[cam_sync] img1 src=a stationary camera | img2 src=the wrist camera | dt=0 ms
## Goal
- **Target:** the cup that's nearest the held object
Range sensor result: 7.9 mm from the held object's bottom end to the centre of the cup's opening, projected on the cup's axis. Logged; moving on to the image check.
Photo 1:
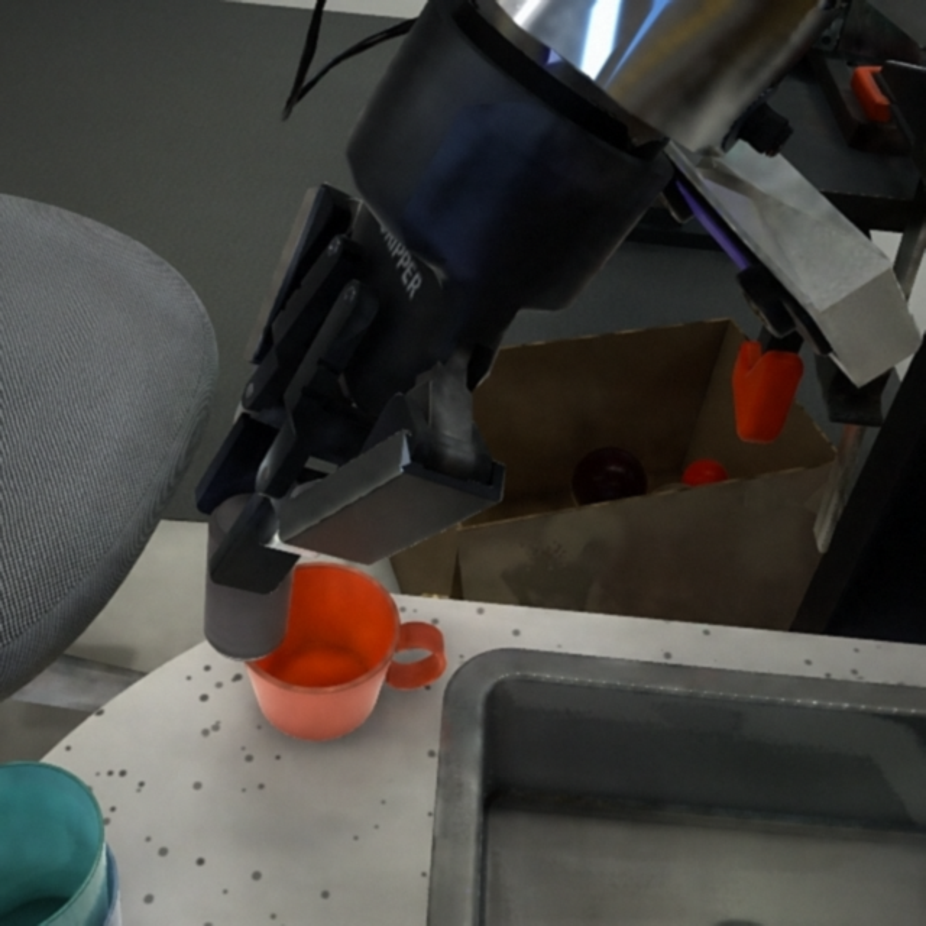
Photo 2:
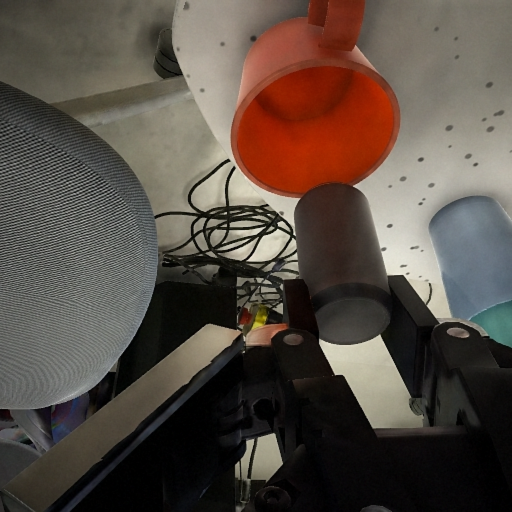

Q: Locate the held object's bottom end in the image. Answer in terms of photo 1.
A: [245, 634]
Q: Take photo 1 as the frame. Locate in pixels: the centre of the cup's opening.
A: [318, 623]
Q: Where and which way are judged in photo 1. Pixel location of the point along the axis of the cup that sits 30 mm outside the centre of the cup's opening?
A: [319, 567]
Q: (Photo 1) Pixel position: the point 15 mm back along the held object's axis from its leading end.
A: [247, 604]
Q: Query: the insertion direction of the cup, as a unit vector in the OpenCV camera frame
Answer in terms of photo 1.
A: [-0.09, 0.72, 0.69]
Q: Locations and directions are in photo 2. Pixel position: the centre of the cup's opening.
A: [315, 138]
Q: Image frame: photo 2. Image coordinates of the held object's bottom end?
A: [330, 207]
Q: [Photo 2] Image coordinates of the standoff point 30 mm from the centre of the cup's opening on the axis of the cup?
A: [330, 200]
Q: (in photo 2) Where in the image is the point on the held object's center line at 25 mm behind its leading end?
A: [338, 254]
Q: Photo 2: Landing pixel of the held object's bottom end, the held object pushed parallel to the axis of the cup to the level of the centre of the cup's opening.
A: [327, 192]
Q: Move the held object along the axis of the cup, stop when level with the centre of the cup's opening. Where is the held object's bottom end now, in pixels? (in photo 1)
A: [246, 649]
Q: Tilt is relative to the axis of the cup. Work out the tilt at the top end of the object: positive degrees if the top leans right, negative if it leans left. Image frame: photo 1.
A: +5°
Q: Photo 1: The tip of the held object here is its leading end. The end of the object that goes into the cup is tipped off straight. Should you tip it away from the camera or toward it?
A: away
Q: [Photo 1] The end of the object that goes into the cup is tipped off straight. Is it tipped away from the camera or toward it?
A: toward
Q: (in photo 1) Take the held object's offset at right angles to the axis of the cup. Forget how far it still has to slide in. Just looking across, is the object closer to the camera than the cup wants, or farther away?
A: closer
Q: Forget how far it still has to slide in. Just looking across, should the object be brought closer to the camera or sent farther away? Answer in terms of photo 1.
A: farther away
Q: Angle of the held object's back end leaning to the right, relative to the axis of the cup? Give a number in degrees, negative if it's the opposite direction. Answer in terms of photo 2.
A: -2
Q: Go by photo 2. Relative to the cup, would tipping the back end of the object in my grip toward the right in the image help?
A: Yes
